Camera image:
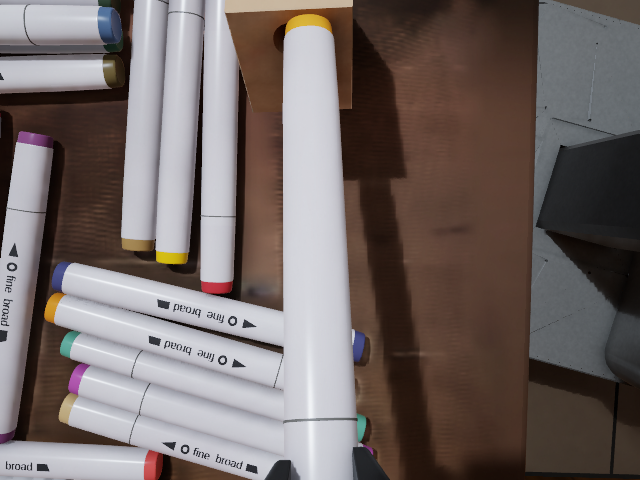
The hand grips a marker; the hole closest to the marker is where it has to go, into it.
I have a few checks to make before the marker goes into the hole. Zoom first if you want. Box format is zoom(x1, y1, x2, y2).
zoom(200, 0, 410, 210)
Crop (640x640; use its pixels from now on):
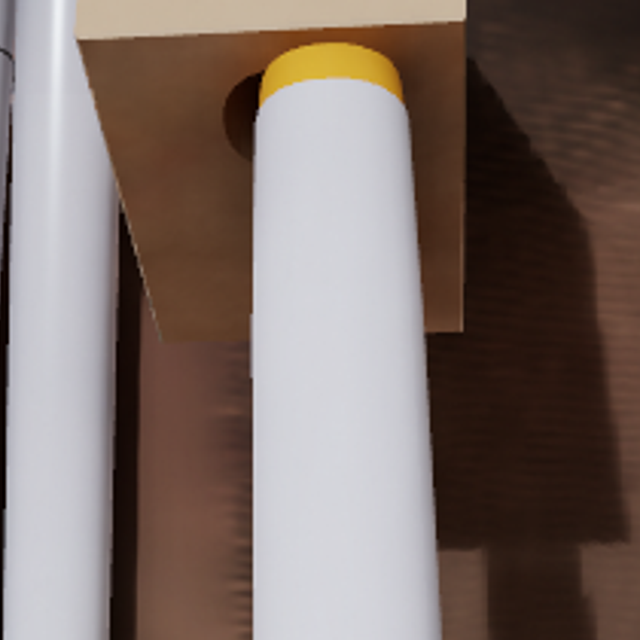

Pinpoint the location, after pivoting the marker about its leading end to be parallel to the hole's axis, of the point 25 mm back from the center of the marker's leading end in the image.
(331, 286)

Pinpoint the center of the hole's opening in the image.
(304, 122)

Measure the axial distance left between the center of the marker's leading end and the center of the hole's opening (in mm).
0.7

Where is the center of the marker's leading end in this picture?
(331, 87)

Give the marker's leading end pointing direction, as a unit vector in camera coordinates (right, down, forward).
[-0.03, -0.92, 0.39]

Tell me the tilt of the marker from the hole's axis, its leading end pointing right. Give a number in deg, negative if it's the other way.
-1

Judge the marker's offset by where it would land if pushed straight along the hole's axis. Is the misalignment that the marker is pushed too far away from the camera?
No

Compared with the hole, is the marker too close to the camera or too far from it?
Too close

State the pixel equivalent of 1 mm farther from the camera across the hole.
7.2

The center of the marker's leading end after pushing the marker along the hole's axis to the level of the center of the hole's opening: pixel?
(331, 82)

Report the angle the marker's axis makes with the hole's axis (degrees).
1
